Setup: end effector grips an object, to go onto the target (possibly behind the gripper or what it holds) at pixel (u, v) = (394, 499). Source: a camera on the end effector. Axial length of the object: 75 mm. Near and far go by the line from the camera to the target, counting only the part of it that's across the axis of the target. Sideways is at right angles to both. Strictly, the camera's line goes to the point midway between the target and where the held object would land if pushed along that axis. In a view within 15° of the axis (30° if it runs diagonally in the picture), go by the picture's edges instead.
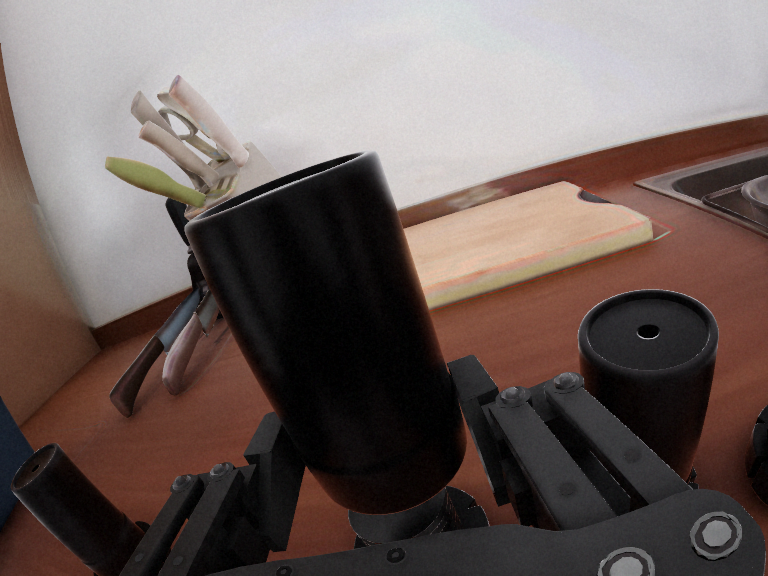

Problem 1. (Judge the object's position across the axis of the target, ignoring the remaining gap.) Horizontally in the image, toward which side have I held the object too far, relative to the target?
The right.
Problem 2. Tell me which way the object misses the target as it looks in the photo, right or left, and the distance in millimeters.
Right, 6.5 millimeters
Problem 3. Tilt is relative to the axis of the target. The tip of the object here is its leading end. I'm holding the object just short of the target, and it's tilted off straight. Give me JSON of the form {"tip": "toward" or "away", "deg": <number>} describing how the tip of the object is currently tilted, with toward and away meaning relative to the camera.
{"tip": "away", "deg": 3.3}
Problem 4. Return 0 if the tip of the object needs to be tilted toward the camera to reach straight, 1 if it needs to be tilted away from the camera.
0
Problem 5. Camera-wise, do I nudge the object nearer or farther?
farther
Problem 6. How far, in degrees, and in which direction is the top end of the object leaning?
1.5° to the right
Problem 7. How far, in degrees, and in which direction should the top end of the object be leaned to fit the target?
1.5° to the left
